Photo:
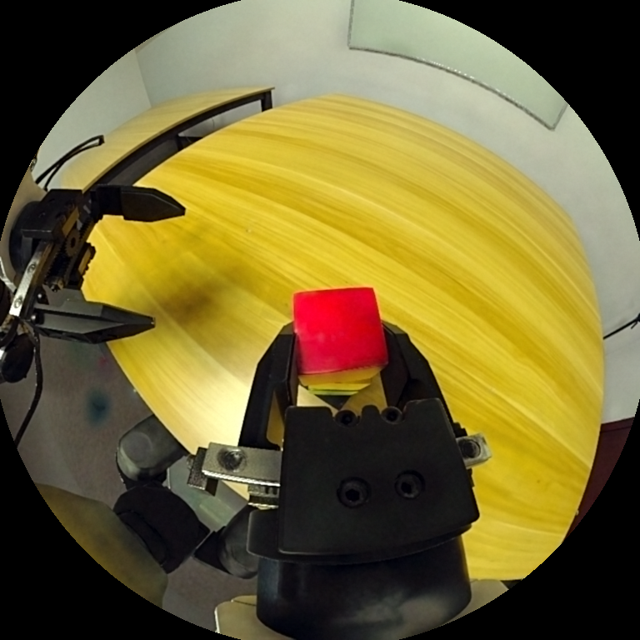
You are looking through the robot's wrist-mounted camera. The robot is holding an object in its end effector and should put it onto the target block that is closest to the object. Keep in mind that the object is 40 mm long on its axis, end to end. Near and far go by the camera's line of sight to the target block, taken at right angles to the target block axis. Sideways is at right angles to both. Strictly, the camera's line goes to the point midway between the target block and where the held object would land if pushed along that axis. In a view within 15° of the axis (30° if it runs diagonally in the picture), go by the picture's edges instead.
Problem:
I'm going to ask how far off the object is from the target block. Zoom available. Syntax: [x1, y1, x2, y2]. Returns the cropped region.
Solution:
[240, 290, 410, 460]
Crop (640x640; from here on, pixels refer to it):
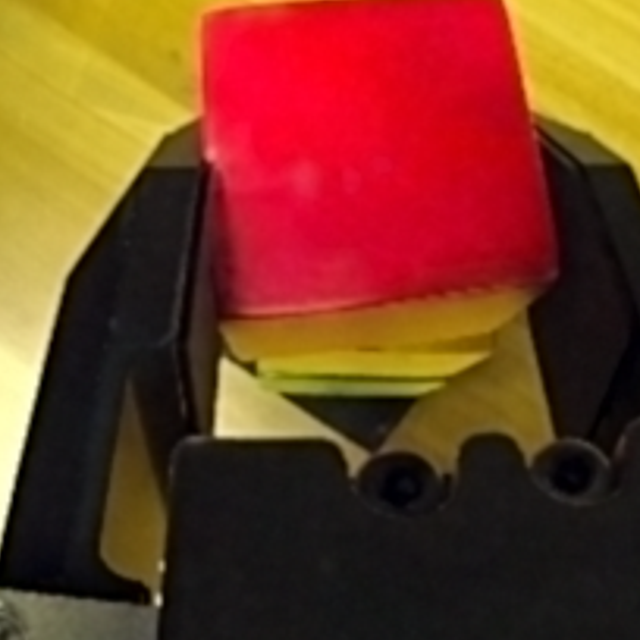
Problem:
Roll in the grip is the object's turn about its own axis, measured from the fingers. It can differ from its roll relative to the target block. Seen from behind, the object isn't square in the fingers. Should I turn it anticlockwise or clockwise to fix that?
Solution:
clockwise
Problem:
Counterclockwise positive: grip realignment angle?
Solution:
-5°
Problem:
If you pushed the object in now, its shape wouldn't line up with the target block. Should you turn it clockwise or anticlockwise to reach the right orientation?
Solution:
Turn it clockwise.
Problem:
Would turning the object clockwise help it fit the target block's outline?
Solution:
Yes.
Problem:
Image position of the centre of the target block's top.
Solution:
[379, 236]
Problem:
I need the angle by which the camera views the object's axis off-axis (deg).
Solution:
15°
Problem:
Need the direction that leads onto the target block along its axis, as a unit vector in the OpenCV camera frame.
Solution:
[-0.04, 0.39, 0.92]
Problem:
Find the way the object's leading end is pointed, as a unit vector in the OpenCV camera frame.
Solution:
[-0.02, 0.38, 0.92]
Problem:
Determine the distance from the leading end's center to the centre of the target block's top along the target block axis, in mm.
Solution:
1.8 mm
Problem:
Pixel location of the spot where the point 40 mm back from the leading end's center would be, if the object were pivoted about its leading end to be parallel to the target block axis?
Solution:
[384, 137]
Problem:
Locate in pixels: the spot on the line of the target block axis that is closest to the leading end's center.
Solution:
[381, 233]
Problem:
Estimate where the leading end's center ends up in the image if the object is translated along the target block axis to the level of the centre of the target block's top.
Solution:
[351, 230]
